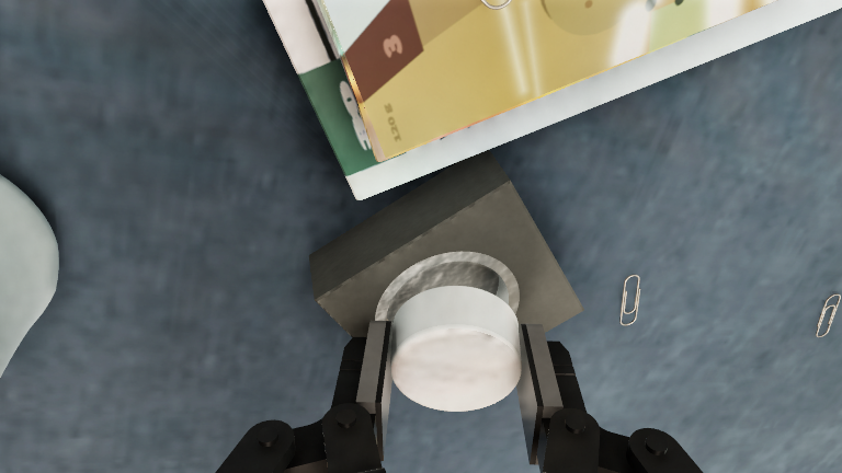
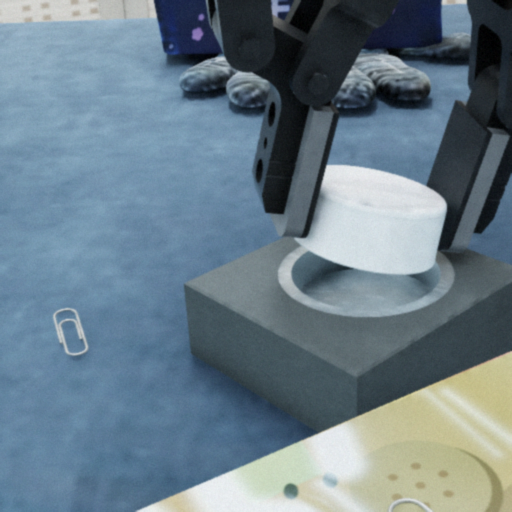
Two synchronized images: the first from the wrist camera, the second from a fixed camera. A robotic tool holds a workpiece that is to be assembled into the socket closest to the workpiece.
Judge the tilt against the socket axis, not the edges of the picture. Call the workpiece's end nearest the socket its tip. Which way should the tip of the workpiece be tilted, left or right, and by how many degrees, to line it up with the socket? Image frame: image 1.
Left, 15 degrees

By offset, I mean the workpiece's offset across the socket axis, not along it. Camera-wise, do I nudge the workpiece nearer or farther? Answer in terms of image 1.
nearer

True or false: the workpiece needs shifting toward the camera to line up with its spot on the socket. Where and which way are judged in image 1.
True
